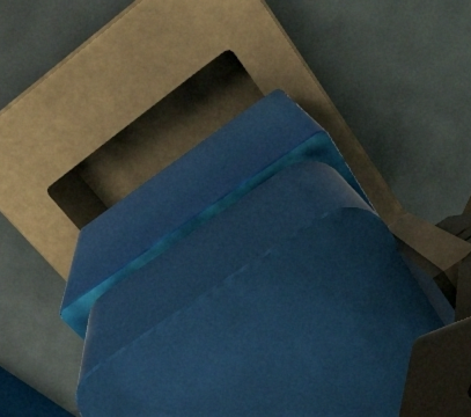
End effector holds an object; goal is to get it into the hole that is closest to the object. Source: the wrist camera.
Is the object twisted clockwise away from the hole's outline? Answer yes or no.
Yes
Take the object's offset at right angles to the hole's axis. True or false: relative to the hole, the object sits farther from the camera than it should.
True
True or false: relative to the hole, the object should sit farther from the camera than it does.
False
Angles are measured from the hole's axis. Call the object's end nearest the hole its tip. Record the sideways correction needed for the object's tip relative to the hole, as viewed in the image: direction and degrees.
Right, 8.0°
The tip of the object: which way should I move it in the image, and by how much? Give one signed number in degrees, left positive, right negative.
-8.0°
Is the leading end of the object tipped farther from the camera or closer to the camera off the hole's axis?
Closer
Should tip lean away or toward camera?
away
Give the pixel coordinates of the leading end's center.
(245,248)
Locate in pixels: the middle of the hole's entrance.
(206,212)
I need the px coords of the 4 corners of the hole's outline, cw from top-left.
(42,189), (229,46), (362,235), (186,349)
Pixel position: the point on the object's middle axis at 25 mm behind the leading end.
(262,298)
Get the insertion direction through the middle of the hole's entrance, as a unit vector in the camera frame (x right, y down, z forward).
[-0.02, -0.33, 0.94]
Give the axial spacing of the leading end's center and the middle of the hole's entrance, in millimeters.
8
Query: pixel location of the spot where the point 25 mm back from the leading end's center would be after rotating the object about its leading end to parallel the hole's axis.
(248,292)
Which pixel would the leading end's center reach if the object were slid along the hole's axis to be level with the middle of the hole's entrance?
(244,238)
